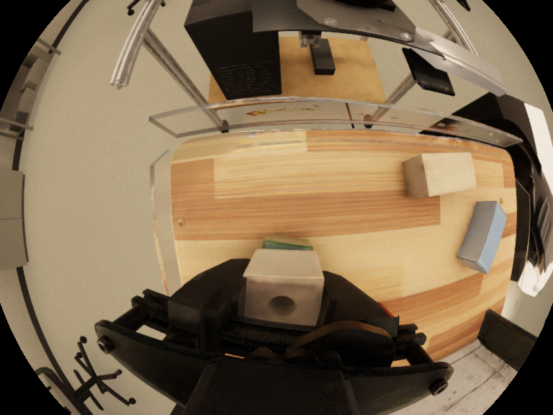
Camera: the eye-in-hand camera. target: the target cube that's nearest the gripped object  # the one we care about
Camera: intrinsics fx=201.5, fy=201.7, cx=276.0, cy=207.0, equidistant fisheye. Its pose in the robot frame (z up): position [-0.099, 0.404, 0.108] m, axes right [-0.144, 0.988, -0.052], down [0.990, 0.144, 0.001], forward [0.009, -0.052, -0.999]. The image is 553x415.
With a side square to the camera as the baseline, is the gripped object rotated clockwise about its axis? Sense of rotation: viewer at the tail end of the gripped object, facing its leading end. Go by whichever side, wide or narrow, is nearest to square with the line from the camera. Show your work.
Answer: Across its leading end, its midline runs from [256, 273] to [314, 275]
Square to the camera, that would run from [256, 272] to [314, 276]
So it's rolled about 2° counterclockwise
So: No
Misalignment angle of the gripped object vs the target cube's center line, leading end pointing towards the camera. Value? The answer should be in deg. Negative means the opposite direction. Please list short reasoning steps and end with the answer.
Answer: If it were straight, the gripped object would be seen about 19° from end-on
It's seen about 28° from end-on
Its tail end leans 28 - 19 = 9° farther from the camera, so its leading end points closer to the camera
So: 9
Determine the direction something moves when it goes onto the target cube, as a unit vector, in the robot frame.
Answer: [0.00, 0.00, -1.00]
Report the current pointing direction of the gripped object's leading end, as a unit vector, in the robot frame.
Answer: [-0.16, 0.00, -0.99]
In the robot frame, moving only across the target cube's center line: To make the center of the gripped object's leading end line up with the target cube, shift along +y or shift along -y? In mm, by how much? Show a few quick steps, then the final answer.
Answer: Move right ≈ -0.5 mm, along [-0.11, 0.99, 0.00]
Move farther from the camera ≈ -0.1 mm, along [0.99, 0.11, 0.00]
y: -0.5 × 0.99 + -0.1 × 0.11 = -0.5 mm
So: 0.5 mm -y
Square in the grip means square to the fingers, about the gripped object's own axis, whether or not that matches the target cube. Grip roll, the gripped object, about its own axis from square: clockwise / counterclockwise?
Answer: Counterclockwise
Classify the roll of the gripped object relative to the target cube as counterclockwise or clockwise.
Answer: Counterclockwise
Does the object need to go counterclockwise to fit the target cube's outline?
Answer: No
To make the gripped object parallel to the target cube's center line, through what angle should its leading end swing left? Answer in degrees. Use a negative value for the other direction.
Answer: 1
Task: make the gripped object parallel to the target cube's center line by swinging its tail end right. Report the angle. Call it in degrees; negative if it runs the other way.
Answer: 1
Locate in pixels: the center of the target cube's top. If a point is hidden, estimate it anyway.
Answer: [284, 268]
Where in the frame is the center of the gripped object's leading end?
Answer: [285, 275]
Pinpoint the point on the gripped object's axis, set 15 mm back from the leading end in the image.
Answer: [283, 290]
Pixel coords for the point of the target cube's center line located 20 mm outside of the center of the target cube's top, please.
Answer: [283, 280]
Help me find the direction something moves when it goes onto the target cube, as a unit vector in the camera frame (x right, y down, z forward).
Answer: [0.05, 0.00, 1.00]
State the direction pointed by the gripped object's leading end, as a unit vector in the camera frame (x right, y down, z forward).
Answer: [0.08, -0.16, 0.98]
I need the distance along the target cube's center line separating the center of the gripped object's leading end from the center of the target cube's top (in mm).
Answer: 11.5
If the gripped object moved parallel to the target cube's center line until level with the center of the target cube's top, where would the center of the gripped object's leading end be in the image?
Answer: [285, 268]
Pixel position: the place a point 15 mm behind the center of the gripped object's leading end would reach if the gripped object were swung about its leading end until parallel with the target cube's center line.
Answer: [284, 285]
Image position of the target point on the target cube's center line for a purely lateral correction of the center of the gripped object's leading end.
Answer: [284, 274]
